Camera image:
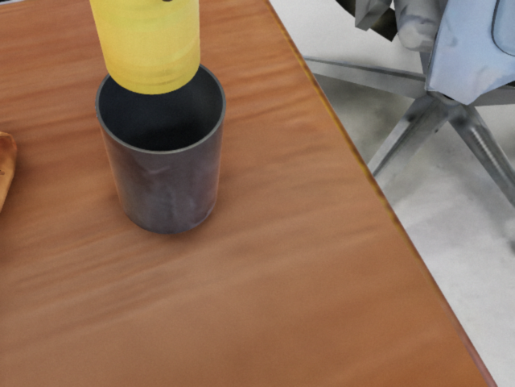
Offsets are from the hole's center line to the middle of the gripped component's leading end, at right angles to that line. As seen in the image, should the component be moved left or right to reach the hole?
Right

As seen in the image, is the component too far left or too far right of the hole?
Too far left

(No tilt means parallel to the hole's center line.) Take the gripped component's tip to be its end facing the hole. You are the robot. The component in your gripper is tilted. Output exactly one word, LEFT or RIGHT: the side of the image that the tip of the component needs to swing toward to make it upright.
LEFT

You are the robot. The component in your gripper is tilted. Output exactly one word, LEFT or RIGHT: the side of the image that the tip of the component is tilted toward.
RIGHT

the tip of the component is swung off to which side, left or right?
right

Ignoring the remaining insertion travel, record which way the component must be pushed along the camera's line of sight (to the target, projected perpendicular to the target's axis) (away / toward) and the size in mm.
Toward, 4.3 mm

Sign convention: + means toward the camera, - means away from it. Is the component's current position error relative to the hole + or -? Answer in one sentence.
The error is -.
